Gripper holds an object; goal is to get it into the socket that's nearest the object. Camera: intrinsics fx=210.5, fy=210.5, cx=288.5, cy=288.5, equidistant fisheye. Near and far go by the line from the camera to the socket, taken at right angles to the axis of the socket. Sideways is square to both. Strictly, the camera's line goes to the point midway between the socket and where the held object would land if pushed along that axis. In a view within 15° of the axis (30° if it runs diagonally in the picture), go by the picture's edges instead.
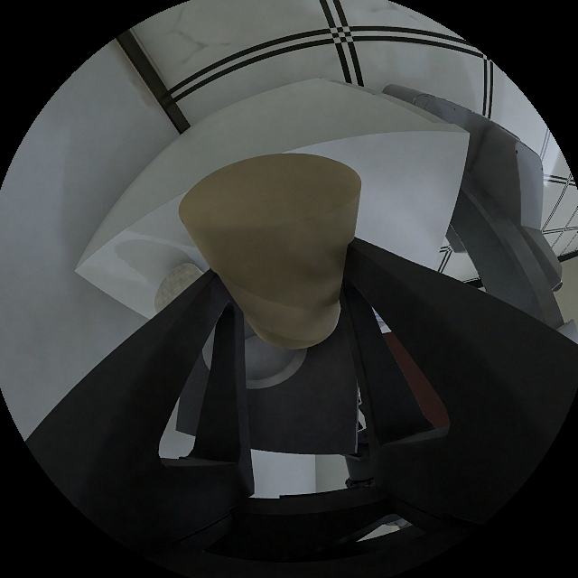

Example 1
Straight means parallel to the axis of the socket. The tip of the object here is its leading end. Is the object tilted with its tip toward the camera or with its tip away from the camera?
It's tilted 1.9° with its tip toward the camera.
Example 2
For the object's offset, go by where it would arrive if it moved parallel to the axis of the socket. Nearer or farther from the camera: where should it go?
nearer
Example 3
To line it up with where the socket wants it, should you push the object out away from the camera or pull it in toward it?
Pull in
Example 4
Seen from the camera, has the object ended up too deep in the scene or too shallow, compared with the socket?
Too deep
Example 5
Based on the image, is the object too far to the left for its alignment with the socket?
No
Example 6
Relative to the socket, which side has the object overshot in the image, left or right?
Right
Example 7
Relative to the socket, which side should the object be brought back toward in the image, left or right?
Left
